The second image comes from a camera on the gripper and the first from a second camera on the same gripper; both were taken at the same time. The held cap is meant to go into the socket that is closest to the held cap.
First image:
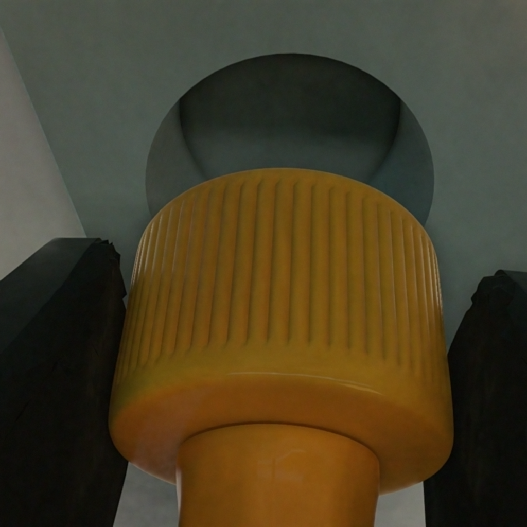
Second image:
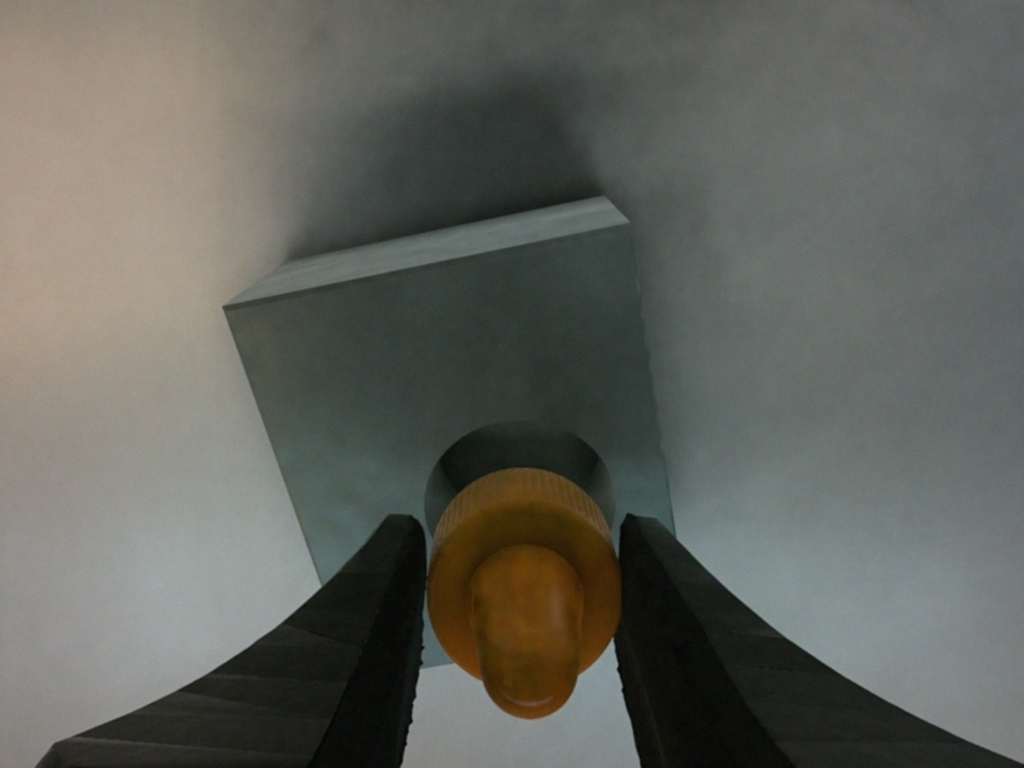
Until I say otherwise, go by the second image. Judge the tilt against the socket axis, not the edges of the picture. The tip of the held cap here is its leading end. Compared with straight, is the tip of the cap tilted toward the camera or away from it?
The tip is tilted 15.2° away from the camera.
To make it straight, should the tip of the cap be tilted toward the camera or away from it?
The tip should be tilted 15.2° toward the camera.
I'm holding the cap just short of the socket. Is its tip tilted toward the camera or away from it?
Away from the camera.
